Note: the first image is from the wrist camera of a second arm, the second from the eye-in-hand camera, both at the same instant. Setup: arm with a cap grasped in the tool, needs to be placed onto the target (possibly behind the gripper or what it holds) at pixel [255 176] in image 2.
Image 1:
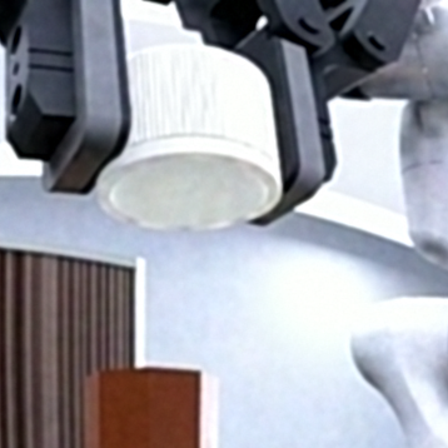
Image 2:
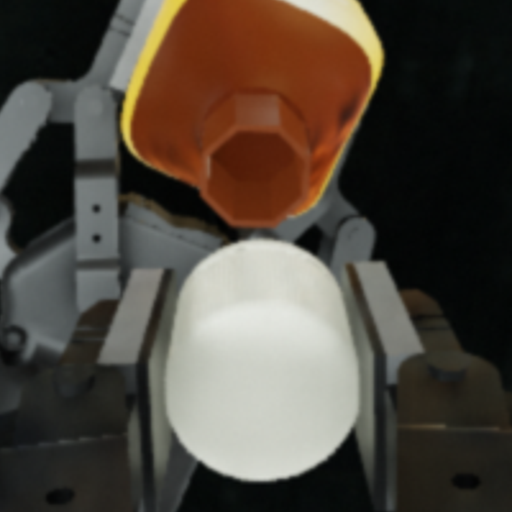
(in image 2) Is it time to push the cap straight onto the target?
No. Swing the cap's back end 5° away from the camera, pivoting on its leading end. Move the cap 13.8 mm towards the camera. Then push it straight on.
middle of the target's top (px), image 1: x=150, y=376
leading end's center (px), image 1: x=189, y=195
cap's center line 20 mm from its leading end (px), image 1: x=183, y=109
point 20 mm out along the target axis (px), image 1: x=151, y=275
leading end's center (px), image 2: x=260, y=319
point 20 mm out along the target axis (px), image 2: x=256, y=217
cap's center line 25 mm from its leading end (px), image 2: x=263, y=394
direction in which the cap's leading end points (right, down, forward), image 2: [-0.04, -0.20, 0.98]
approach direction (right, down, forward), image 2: [-0.04, -0.29, 0.96]
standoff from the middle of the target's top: 31.6 mm
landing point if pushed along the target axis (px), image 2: x=257, y=240
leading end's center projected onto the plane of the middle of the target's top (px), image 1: x=189, y=366
